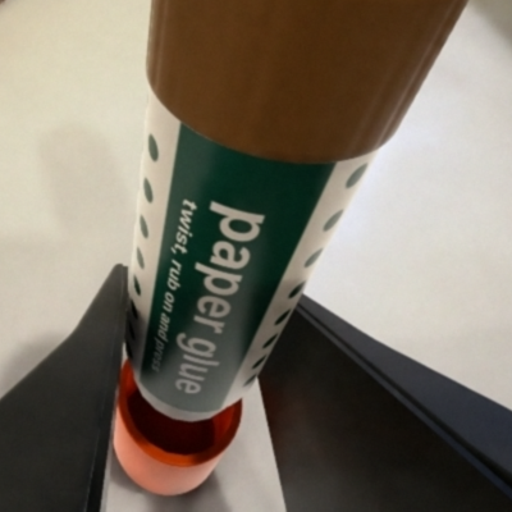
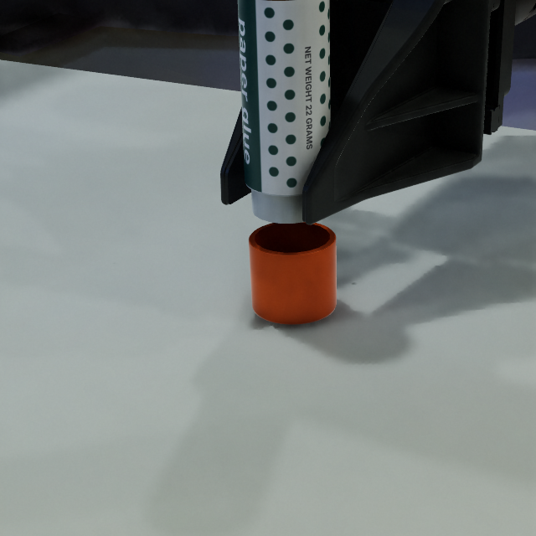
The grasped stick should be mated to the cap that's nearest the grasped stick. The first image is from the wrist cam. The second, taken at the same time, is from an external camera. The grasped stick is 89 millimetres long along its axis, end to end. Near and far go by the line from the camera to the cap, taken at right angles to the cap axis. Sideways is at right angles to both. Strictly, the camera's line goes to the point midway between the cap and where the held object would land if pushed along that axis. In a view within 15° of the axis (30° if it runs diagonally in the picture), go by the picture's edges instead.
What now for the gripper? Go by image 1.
Shift the grasped stick 1.0 mm right and 1.9 mm towards the camera. Then push it straight in.
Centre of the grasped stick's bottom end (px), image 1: (186, 361)
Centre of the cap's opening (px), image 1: (180, 391)
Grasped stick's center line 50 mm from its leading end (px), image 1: (232, 205)
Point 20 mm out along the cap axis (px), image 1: (194, 351)
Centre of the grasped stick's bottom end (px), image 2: (288, 208)
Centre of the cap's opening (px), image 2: (292, 237)
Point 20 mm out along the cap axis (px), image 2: (290, 180)
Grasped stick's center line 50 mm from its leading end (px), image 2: (284, 58)
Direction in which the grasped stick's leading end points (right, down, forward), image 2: [0.03, 0.90, 0.44]
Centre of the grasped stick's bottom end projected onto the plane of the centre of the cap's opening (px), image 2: (289, 239)
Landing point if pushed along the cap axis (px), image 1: (179, 381)
